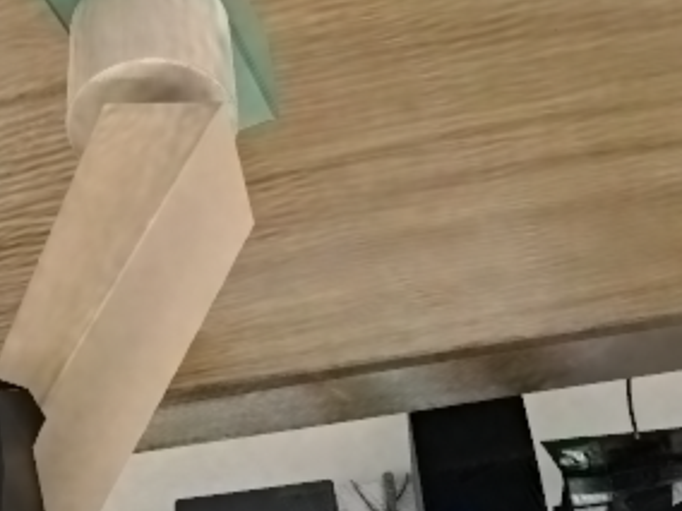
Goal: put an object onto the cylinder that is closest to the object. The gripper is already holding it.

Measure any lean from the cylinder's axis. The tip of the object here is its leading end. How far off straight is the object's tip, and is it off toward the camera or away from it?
5°, toward the camera
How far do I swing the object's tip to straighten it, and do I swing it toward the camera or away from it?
5°, away from the camera
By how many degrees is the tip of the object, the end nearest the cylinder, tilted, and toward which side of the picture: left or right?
20° to the right
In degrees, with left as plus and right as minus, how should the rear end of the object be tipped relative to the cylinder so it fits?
-20°
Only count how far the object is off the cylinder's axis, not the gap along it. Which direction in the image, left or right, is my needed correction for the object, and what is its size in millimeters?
Left, 5.8 mm
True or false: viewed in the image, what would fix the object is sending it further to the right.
False
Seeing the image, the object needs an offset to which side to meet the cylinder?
The left
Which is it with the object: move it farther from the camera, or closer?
Move it closer to the camera, 1.1 mm.
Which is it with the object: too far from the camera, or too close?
Too far from the camera, 1.1 mm.
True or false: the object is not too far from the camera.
False
